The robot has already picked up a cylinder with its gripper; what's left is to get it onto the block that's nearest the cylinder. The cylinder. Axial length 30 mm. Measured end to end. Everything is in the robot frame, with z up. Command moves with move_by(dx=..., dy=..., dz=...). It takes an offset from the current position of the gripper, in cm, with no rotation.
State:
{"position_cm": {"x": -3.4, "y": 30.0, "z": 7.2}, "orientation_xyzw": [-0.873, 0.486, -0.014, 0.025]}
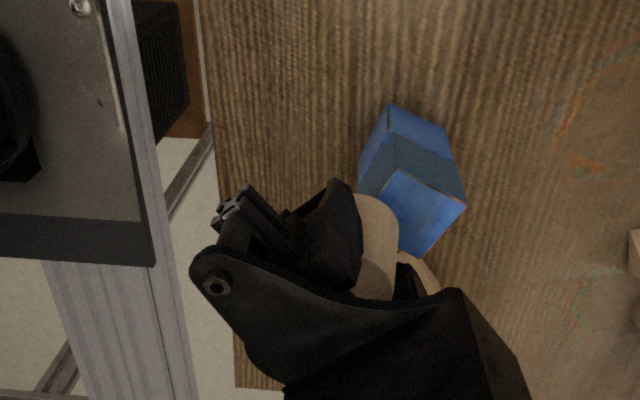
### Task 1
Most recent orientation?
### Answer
[-0.873, 0.486, -0.014, 0.025]

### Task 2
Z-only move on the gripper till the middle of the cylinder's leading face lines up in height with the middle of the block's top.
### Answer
move_by(dx=0.0, dy=0.0, dz=-0.5)

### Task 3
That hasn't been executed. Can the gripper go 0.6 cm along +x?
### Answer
move_by(dx=0.6, dy=0.0, dz=0.0)
